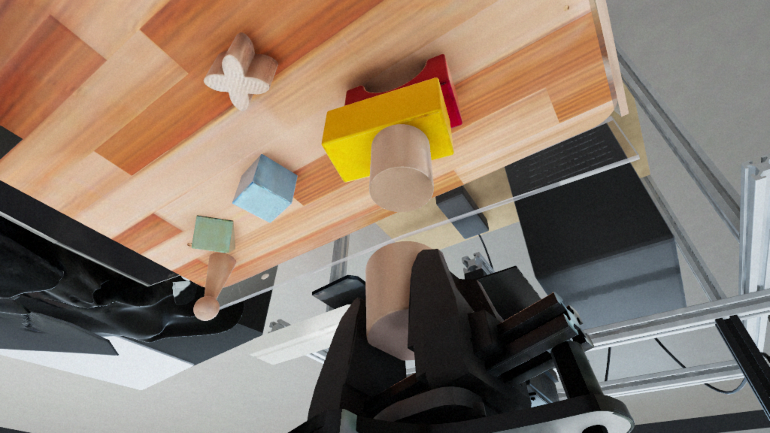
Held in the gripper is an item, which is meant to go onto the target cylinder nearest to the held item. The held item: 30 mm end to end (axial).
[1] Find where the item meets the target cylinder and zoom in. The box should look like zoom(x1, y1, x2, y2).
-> zoom(310, 110, 580, 380)
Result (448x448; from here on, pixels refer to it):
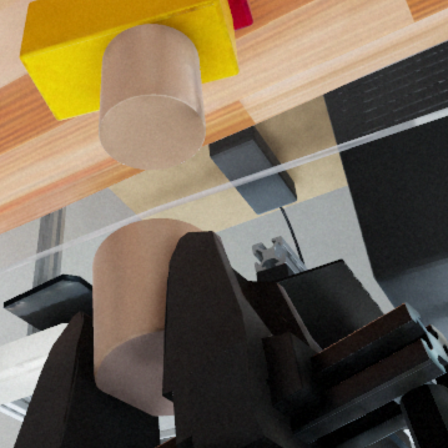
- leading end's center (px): (155, 263)
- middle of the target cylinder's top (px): (152, 135)
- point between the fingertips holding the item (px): (161, 303)
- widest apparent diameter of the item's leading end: 126 px
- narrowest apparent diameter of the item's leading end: 88 px
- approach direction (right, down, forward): [0.01, -0.75, 0.66]
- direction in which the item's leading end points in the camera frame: [-0.05, -0.62, 0.78]
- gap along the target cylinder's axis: 38.4 mm
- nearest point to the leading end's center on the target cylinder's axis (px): (154, 255)
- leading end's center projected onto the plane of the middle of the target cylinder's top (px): (152, 143)

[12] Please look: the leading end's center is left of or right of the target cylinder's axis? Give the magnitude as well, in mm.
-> 0.1 mm right

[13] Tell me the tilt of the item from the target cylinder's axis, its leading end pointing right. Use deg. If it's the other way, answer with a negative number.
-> -4

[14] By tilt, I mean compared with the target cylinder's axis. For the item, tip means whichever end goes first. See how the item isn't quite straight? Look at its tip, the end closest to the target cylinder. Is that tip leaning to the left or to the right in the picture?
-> Left

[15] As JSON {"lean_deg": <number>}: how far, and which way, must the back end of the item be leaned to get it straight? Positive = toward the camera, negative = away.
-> {"lean_deg": -10}

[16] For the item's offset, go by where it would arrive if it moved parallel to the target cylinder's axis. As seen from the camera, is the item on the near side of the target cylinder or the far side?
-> far
